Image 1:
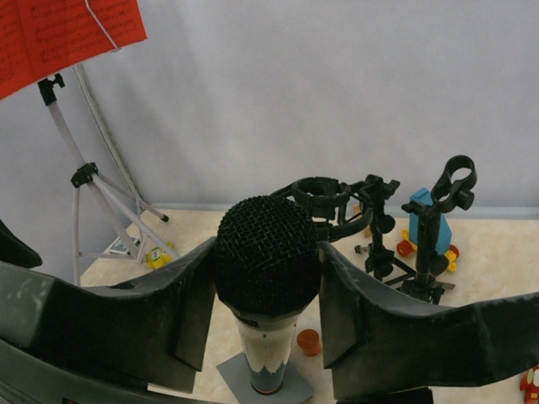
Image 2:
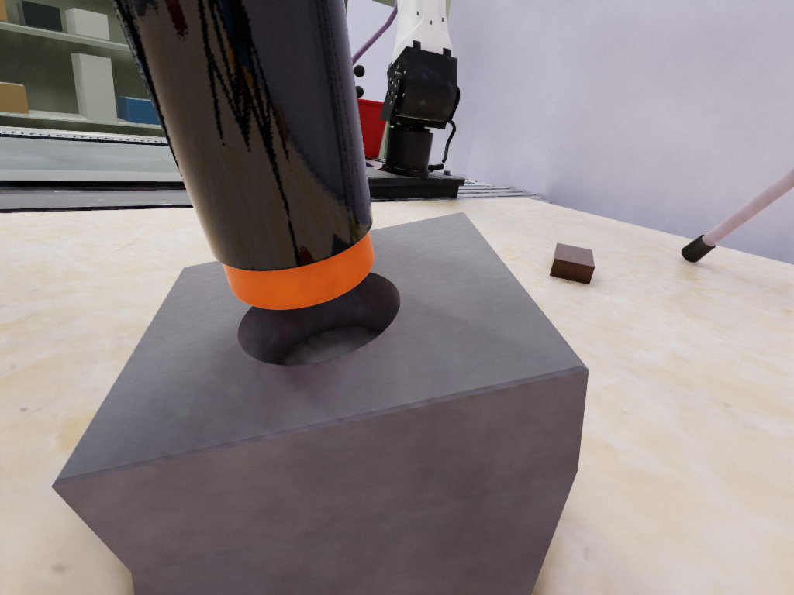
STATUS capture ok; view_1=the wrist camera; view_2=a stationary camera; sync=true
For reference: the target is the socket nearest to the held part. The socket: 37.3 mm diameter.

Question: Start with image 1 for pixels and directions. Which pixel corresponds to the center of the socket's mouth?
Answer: (267, 380)

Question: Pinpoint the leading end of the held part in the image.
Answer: (266, 379)

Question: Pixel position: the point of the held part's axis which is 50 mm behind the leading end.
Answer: (266, 367)

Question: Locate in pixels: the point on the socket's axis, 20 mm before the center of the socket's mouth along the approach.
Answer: (266, 376)

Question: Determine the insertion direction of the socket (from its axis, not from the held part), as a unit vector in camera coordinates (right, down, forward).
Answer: [0.00, 0.73, 0.68]

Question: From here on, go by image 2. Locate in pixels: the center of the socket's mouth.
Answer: (319, 310)

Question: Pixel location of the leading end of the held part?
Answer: (304, 270)

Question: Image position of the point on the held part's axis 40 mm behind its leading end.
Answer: (252, 66)

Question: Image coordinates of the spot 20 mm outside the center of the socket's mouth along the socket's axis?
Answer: (296, 230)

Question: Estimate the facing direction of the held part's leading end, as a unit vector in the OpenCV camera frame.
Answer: [0.10, 0.82, 0.56]

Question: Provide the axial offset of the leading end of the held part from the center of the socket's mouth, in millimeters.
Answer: 10.0 mm

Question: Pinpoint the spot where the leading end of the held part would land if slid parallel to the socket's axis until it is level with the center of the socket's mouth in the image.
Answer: (315, 307)

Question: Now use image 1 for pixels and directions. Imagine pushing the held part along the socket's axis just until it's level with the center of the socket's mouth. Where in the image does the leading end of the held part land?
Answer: (266, 381)

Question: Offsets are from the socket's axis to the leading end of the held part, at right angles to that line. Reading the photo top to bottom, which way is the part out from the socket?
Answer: Toward the bottom

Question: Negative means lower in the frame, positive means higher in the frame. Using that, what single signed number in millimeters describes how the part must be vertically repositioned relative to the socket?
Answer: +1.6 mm

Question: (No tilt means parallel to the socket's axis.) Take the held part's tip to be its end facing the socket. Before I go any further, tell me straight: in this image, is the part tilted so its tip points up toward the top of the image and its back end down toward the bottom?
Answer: No

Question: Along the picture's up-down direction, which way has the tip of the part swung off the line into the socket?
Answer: Downward

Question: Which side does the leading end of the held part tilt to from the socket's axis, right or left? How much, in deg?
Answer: Left, 1°

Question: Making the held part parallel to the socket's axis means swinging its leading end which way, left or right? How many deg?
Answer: Right, 1°
